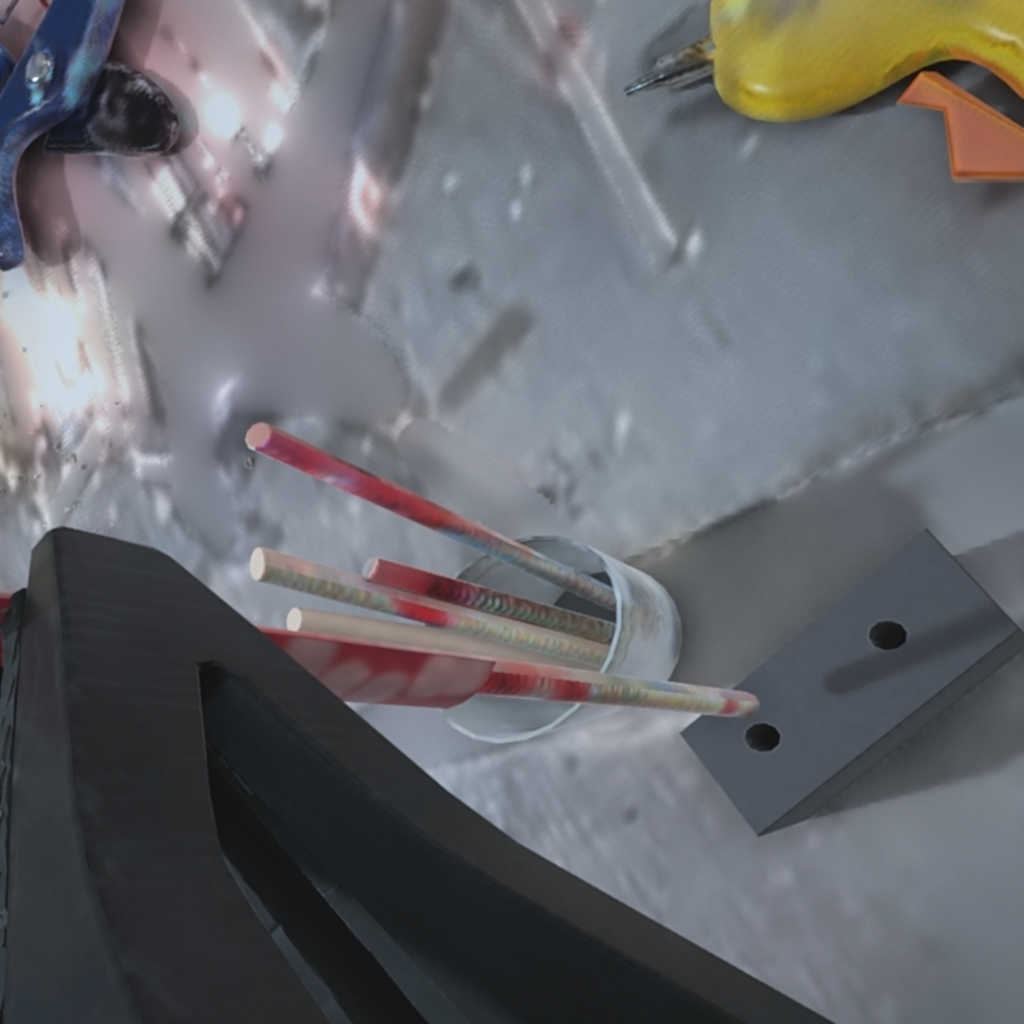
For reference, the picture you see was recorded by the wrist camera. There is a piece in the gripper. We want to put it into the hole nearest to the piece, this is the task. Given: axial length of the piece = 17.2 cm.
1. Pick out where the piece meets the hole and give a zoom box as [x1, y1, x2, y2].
[680, 610, 850, 780]
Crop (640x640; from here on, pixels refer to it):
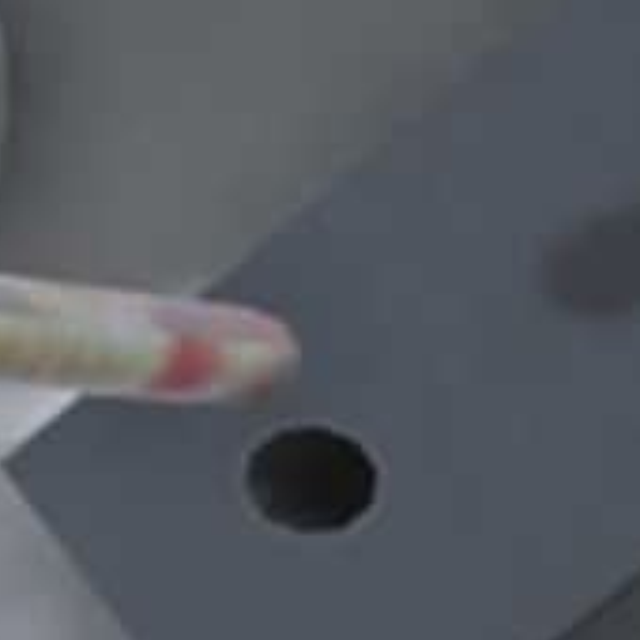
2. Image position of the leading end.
x=245, y=357
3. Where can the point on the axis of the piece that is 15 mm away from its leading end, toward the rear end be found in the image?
x=118, y=343
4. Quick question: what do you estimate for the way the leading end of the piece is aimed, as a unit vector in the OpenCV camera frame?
[0.53, 0.17, 0.83]
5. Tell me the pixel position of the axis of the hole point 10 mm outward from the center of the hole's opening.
x=259, y=482
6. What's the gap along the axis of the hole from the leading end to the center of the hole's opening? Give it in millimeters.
Unclear when looking along the axis: probably 0 to 21 mm. A look from the side would settle it.
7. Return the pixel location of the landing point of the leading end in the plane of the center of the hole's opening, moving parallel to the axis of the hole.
x=319, y=361
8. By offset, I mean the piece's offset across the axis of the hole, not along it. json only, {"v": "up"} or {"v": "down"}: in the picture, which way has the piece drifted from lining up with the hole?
{"v": "up"}
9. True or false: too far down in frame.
False
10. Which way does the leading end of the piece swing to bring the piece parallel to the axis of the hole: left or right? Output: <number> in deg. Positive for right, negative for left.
-7
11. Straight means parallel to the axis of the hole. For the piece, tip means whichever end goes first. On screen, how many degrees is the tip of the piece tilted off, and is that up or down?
2°, down
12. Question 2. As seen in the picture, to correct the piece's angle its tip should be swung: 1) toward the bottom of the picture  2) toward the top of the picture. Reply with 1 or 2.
2
